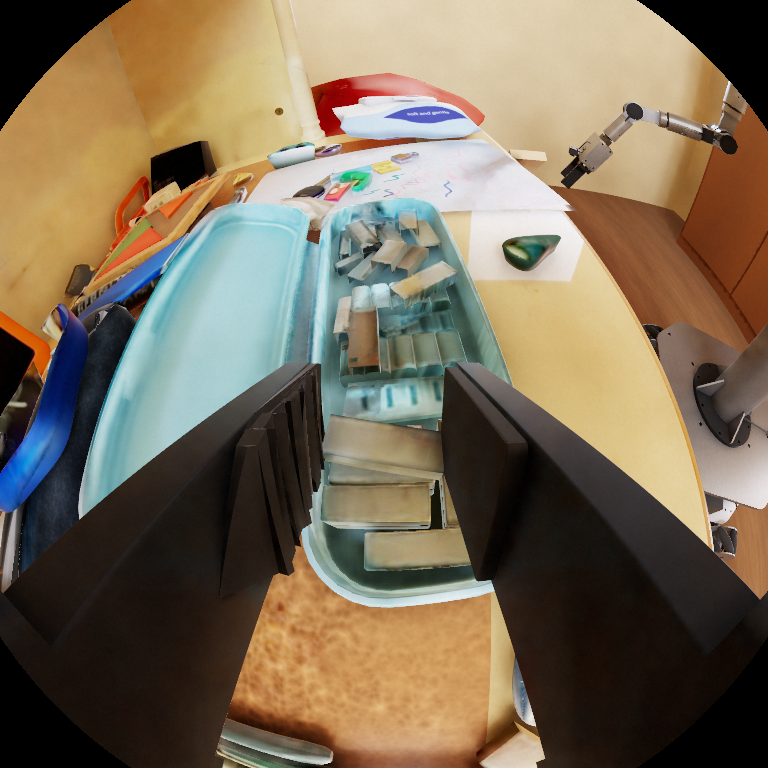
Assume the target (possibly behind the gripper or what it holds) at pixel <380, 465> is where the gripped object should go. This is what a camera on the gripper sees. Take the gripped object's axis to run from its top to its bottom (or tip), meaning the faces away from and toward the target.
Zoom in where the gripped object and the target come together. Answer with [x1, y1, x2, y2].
[290, 330, 540, 580]
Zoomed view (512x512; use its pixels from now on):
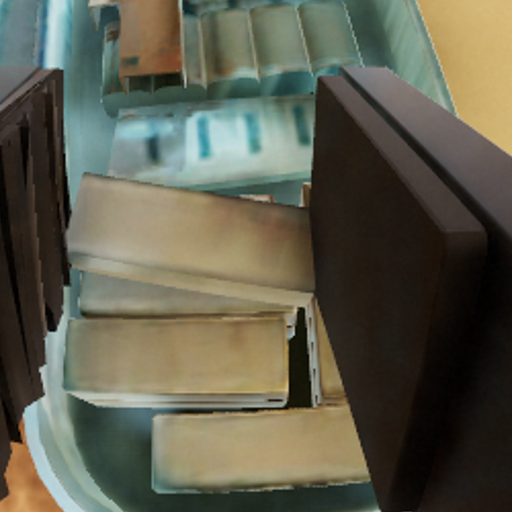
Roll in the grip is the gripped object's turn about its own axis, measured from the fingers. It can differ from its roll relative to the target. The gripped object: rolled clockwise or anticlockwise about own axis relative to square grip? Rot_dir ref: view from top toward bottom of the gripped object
Clockwise
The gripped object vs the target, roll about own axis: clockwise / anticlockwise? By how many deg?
Clockwise, 9.2 deg
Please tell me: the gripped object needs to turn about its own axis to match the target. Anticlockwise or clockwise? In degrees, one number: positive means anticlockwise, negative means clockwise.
9.2
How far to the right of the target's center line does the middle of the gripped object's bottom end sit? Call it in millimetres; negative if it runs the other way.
3
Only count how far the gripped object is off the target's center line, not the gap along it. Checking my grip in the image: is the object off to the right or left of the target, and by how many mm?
Right, 3 mm
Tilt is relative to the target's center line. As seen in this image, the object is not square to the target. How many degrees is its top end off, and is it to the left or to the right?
7.0 degrees, to the right
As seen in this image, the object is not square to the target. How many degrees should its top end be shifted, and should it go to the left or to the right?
7.0 degrees, to the left
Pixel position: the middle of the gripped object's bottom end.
(193, 249)
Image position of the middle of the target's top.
(185, 278)
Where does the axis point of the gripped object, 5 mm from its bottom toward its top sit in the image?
(193, 235)
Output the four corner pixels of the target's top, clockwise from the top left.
(81, 243), (295, 237), (298, 312), (75, 315)
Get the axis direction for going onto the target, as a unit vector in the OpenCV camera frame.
[0.12, 0.53, 0.84]
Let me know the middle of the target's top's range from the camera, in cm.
9.8 cm
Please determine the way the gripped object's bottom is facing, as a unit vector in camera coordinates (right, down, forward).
[0.00, 0.56, 0.83]
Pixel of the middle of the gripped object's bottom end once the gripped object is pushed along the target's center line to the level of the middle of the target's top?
(199, 267)
